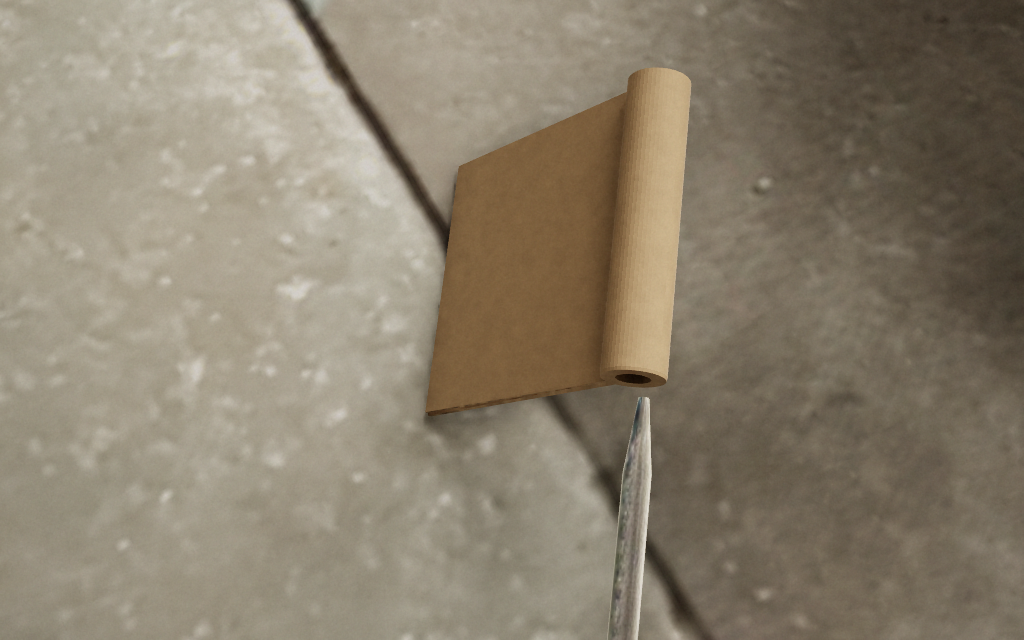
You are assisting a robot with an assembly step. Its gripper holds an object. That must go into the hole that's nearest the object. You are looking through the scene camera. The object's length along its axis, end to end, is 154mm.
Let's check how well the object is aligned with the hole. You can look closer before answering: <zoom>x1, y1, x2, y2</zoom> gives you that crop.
<zoom>550, 340, 750, 540</zoom>
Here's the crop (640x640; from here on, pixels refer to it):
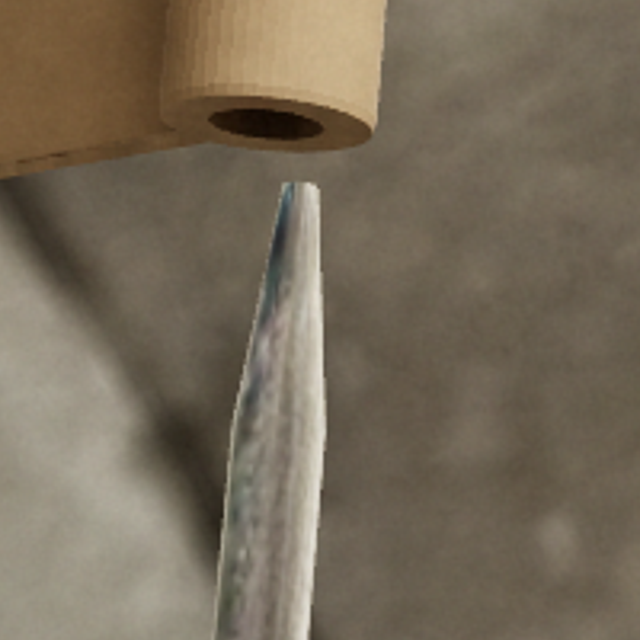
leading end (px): (300, 186)
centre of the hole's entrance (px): (266, 124)
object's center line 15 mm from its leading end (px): (277, 445)
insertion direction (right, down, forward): [0.11, -0.95, 0.29]
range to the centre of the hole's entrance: 22.6 cm
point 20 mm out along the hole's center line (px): (234, 484)
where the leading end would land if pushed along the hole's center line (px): (301, 171)

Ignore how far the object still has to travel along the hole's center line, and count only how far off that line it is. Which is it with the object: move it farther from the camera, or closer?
Move it closer to the camera, 9.8 mm.

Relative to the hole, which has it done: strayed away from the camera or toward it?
away

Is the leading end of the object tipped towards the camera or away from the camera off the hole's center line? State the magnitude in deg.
0.5° away

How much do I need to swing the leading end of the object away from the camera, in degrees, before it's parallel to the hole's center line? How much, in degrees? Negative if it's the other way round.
-0.5
